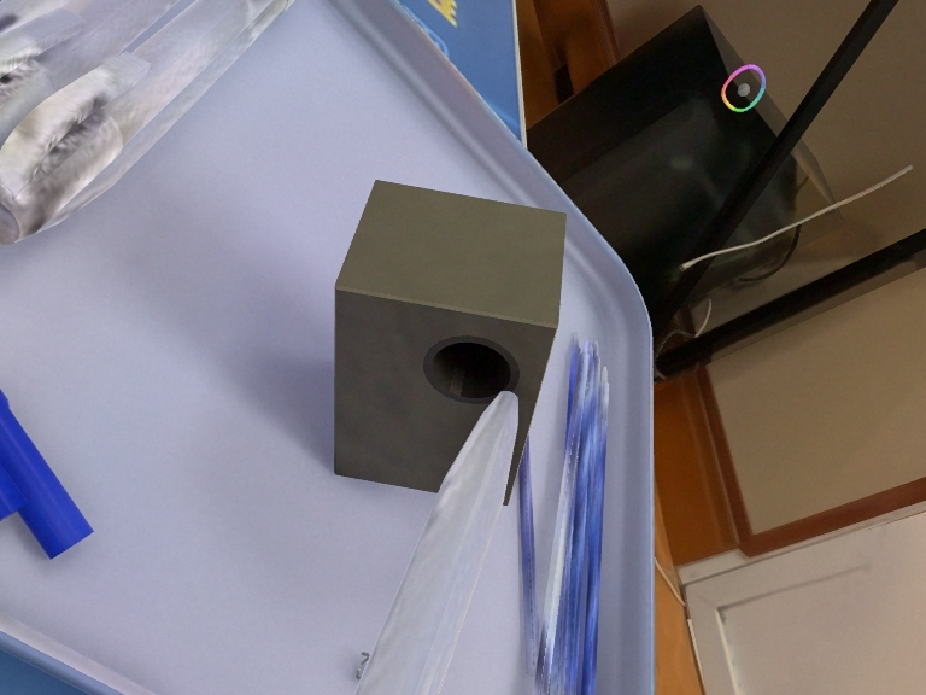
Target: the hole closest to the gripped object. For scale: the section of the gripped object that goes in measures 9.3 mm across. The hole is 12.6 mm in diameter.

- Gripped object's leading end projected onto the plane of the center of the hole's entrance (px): (509, 393)
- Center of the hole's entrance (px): (471, 371)

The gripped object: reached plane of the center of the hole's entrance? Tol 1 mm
Yes
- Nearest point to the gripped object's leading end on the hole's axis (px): (470, 374)
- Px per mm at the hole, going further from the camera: 4.4

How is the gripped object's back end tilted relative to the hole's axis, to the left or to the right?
Left
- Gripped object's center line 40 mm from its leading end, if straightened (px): (479, 633)
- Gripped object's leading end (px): (508, 397)

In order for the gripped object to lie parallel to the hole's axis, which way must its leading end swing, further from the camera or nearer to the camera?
Further

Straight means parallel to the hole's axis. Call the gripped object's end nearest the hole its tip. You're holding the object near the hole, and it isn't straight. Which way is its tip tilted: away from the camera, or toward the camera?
toward
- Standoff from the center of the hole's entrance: 0.7 mm

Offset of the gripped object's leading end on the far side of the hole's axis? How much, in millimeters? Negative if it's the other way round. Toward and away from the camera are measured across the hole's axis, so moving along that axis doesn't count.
3.9

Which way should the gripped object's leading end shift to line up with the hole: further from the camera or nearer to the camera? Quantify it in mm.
Nearer, 3.9 mm
